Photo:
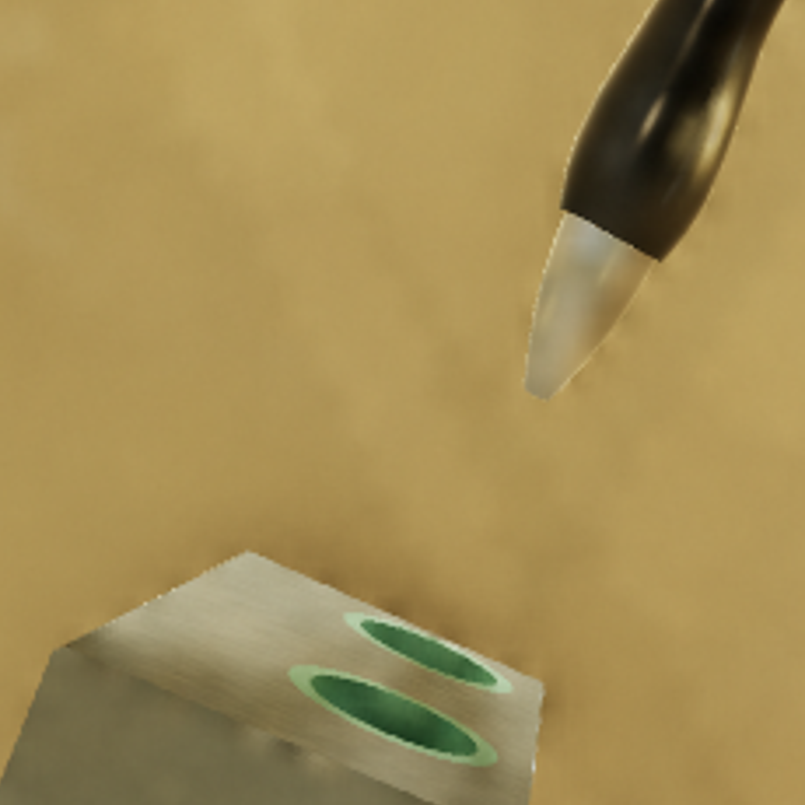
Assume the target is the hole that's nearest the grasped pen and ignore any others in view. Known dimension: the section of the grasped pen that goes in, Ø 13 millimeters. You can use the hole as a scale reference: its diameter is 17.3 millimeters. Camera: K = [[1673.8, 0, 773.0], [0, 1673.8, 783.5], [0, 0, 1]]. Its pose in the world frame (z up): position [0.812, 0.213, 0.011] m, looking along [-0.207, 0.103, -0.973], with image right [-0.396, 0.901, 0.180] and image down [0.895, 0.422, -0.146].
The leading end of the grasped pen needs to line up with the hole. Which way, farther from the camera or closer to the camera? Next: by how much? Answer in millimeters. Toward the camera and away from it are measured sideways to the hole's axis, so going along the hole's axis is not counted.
6 mm closer
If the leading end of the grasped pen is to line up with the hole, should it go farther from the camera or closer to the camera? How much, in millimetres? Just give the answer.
6 mm closer
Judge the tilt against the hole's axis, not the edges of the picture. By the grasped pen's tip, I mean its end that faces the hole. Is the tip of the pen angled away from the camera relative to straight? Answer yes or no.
yes
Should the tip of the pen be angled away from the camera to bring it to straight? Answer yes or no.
no
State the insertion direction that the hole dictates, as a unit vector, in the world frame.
[0.93, 0.00, -0.37]
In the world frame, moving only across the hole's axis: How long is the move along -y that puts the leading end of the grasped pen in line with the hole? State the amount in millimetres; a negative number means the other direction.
-1
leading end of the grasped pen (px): [534, 398]
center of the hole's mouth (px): [395, 714]
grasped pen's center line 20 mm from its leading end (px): [624, 206]
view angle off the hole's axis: 77 deg
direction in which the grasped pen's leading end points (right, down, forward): [-0.46, 0.87, 0.20]
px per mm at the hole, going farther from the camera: 2.3
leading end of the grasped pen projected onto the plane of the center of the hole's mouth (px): [399, 701]
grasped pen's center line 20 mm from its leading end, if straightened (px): [620, 205]
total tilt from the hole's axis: 3 deg
